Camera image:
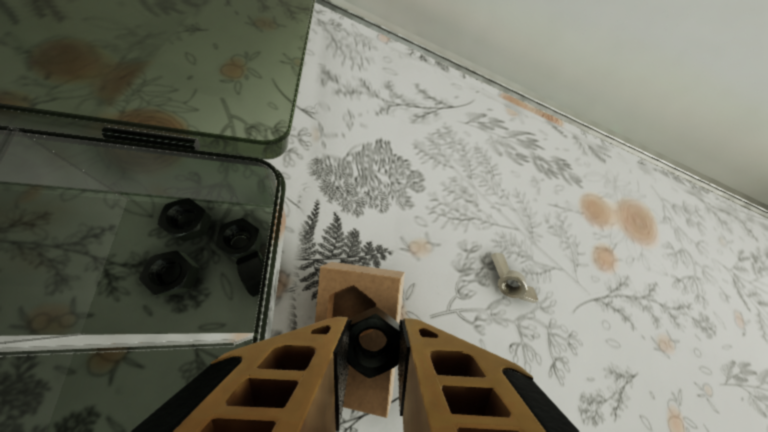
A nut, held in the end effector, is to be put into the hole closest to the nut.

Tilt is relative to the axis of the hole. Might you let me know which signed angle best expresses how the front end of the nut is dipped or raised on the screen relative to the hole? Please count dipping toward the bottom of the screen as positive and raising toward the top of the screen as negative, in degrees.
+5°

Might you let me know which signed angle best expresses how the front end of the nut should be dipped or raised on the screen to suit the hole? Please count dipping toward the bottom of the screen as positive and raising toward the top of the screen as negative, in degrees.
-5°

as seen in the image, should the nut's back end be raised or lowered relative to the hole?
it should be lowered.

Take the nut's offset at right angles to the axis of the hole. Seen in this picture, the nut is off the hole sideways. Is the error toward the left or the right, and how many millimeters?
Toward the right, 11 mm

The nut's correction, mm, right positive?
-11 mm

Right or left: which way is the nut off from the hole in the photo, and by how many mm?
Right, 11 mm

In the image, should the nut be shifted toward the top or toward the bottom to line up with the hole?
Toward the top

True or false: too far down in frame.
True

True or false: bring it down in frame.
False

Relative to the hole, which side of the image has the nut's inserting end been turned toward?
Left

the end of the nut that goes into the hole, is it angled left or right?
left
